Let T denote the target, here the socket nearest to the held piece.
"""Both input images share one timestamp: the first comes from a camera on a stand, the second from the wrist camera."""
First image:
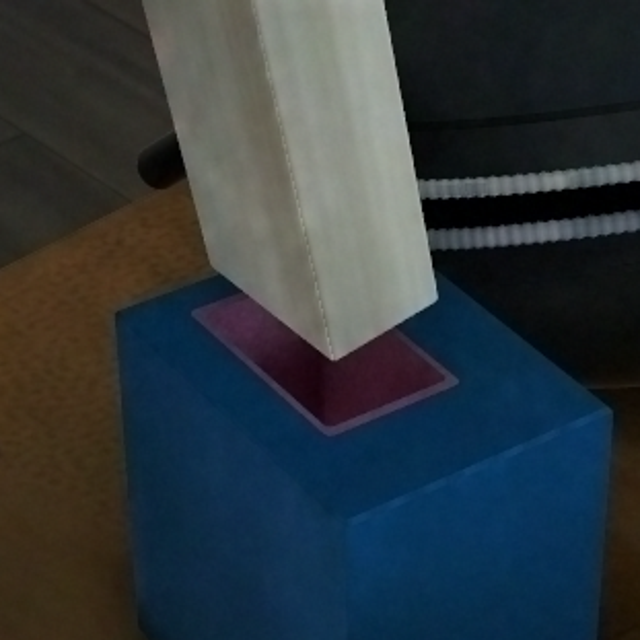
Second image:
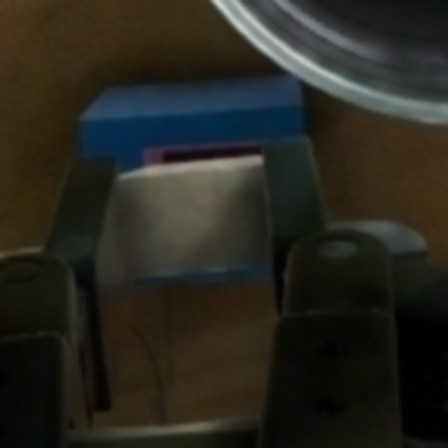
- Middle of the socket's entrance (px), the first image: x=323, y=346
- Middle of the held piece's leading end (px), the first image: x=323, y=284
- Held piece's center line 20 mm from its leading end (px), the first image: x=291, y=138
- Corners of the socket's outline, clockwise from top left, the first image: x=201, y=315, x=319, y=271, x=448, y=379, x=327, y=428
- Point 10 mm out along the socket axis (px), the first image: x=322, y=273
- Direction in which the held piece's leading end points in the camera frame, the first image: [0.09, 0.72, 0.69]
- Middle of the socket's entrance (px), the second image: x=215, y=186
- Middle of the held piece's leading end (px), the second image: x=213, y=196
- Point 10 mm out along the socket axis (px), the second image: x=212, y=197
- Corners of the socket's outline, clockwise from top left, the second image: x=149, y=152, x=274, y=143, x=280, y=220, x=156, y=228
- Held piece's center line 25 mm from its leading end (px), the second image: x=208, y=203
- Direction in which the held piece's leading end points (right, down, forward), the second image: [0.03, 0.08, 1.00]
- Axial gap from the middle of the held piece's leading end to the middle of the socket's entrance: 9 mm
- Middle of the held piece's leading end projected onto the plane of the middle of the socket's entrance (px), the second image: x=215, y=187
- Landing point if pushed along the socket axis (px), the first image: x=324, y=346

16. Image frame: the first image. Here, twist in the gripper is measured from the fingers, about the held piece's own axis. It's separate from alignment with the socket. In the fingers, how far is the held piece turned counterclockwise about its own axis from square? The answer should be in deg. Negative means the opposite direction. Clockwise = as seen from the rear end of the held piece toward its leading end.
+1

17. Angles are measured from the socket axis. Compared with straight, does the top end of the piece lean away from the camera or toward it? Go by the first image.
toward

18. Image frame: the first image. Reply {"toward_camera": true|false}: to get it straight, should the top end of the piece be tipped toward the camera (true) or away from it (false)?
{"toward_camera": false}

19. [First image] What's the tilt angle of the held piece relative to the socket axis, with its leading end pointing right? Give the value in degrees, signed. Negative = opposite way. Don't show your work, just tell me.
+9

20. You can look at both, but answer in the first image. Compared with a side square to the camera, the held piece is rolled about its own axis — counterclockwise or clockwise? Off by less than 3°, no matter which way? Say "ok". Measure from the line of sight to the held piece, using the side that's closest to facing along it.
Counterclockwise

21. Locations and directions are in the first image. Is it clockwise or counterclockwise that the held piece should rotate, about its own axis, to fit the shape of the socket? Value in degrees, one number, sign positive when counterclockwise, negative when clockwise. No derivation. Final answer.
-1
